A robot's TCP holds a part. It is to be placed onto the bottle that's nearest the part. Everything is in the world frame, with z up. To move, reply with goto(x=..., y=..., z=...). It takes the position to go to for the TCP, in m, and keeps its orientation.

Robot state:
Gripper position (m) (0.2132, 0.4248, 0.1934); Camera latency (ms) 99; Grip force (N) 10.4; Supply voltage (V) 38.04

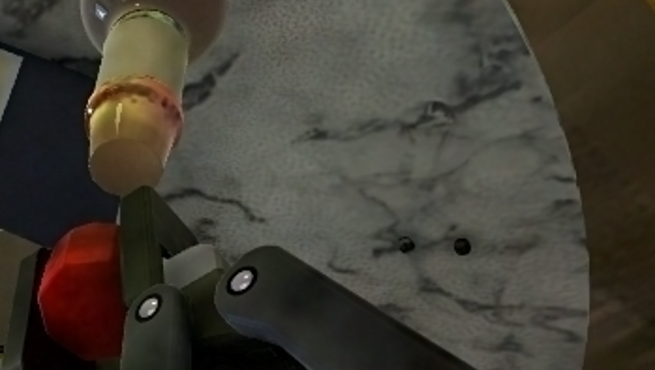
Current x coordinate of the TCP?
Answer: 0.2132
